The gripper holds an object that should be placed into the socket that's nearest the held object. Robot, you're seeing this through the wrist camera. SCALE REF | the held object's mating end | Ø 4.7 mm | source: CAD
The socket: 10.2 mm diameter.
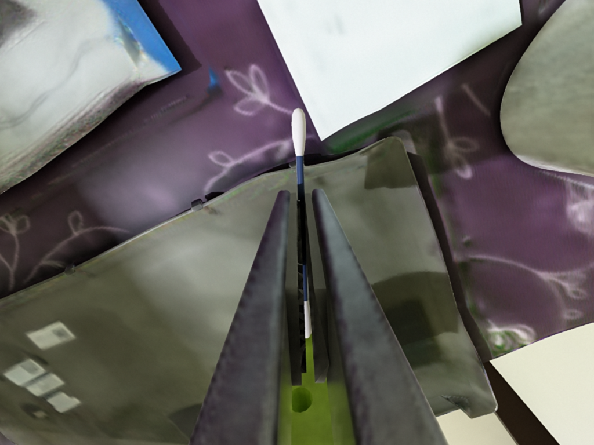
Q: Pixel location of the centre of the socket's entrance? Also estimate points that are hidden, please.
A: [299, 399]

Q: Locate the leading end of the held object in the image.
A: [306, 337]

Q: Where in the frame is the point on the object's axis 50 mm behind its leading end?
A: [301, 203]

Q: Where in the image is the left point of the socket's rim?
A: [287, 401]

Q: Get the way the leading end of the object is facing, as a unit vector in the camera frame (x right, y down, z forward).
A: [0.04, 0.99, 0.16]

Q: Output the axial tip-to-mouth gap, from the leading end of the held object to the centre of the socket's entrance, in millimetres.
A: 28.7 mm

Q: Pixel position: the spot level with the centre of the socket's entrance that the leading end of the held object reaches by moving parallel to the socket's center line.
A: [313, 393]

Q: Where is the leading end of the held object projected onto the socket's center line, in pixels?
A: [290, 343]

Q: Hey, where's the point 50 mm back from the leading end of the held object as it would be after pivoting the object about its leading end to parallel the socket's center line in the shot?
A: [287, 209]

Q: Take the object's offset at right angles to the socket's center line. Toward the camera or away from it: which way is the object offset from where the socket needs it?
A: Away

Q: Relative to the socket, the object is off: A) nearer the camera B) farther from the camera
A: B

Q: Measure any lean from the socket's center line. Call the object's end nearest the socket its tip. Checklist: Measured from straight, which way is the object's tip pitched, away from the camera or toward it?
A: The tip is pitched 10° toward the camera.

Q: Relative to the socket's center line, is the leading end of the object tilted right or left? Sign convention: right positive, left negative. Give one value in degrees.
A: -6
